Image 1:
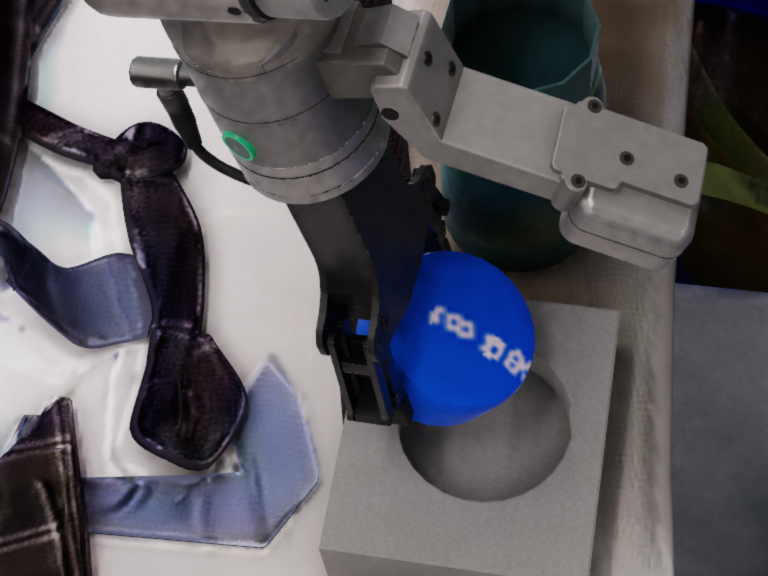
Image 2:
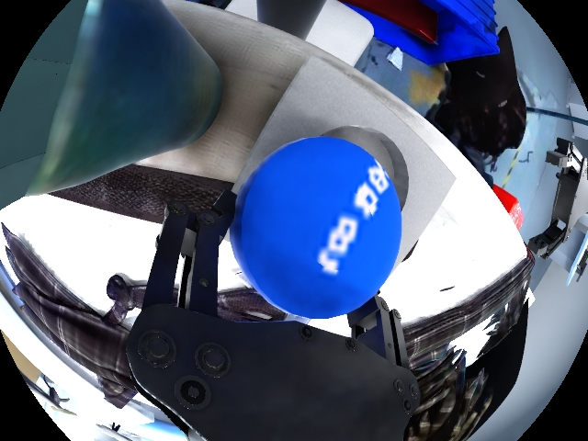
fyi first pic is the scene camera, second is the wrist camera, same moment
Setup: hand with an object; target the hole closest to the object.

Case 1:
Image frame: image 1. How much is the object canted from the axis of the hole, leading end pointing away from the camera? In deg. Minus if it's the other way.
7.3
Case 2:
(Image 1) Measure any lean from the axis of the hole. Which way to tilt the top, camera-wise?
Away from the camera.
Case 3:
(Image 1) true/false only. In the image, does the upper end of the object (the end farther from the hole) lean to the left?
false
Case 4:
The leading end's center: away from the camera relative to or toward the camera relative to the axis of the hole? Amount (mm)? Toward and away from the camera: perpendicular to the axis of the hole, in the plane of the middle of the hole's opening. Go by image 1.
away, 27.3 mm
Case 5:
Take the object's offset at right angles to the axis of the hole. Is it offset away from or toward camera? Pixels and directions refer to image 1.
Away
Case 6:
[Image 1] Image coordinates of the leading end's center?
(433, 346)
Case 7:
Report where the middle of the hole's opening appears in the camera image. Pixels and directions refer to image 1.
(484, 418)
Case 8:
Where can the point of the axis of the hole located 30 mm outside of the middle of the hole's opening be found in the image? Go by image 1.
(483, 390)
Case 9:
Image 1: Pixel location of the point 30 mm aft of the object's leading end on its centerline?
(461, 323)
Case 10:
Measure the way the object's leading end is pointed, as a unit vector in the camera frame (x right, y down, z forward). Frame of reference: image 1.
[-0.37, 0.35, 0.86]
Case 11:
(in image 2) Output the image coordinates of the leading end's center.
(306, 228)
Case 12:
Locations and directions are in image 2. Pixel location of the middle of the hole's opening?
(354, 192)
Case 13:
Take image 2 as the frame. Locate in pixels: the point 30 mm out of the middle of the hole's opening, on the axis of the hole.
(378, 211)
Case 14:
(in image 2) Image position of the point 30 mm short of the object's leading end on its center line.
(340, 231)
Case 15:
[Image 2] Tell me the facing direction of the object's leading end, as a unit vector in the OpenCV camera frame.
[-0.35, -0.01, 0.94]
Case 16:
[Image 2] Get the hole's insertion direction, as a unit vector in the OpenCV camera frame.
[-0.13, -0.41, 0.90]
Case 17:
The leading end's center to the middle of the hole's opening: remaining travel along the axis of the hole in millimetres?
20.9 mm
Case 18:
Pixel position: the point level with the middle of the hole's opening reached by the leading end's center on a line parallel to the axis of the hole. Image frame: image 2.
(300, 212)
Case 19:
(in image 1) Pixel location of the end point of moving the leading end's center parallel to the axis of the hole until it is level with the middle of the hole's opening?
(435, 366)
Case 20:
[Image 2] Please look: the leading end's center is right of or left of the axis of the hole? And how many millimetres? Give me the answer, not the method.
left, 32.2 mm
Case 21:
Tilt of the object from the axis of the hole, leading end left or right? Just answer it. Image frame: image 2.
left
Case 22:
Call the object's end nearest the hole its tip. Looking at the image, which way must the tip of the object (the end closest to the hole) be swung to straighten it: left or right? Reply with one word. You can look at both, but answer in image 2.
right
